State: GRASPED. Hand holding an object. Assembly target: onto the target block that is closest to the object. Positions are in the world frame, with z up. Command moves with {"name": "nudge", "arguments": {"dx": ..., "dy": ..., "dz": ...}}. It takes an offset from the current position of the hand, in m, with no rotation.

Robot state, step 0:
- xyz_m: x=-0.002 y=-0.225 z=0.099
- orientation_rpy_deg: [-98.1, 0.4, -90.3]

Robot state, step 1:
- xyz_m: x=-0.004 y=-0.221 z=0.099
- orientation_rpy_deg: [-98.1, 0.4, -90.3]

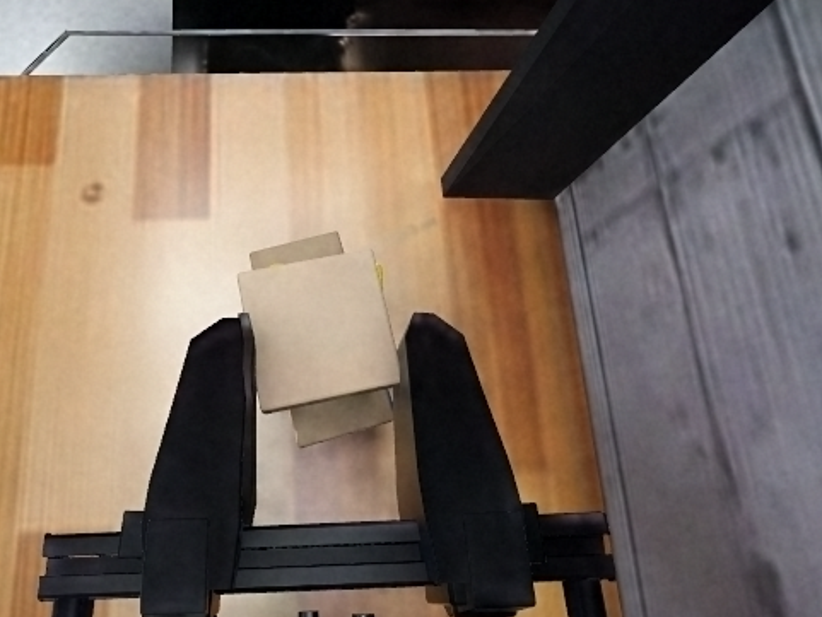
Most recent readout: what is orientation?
[-98.1, 0.4, -90.3]
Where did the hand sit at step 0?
x=-0.002 y=-0.225 z=0.099
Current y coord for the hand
-0.221
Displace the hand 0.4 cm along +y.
{"name": "nudge", "arguments": {"dx": 0.000, "dy": 0.004, "dz": 0.000}}
